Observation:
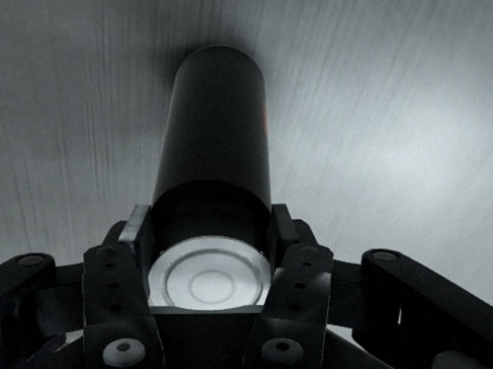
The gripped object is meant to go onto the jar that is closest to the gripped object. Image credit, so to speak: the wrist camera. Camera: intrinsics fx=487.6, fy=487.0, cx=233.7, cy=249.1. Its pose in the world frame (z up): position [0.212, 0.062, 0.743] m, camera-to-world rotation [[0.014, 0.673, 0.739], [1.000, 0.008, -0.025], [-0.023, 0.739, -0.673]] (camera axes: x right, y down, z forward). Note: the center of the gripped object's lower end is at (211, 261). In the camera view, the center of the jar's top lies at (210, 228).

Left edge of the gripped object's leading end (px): (150, 258)
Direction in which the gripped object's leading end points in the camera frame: [-0.04, -0.64, 0.77]
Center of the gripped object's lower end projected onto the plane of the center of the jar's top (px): (212, 249)
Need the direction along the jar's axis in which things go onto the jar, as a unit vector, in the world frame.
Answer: [0.00, 0.00, -1.00]
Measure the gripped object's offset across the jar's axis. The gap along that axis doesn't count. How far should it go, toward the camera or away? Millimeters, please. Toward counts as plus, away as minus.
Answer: +10.2 mm
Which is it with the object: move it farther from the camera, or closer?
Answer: Move it closer to the camera, 10.2 mm.
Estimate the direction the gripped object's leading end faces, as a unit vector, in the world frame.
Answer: [0.14, -0.07, -0.99]
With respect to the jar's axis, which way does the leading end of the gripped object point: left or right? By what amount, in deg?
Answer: Left, 3 degrees
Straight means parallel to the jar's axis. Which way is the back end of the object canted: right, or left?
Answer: It's canted right.
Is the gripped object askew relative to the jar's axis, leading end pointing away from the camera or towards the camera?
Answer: Away
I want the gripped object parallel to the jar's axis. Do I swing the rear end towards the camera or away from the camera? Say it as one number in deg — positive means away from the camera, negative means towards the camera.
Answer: +8
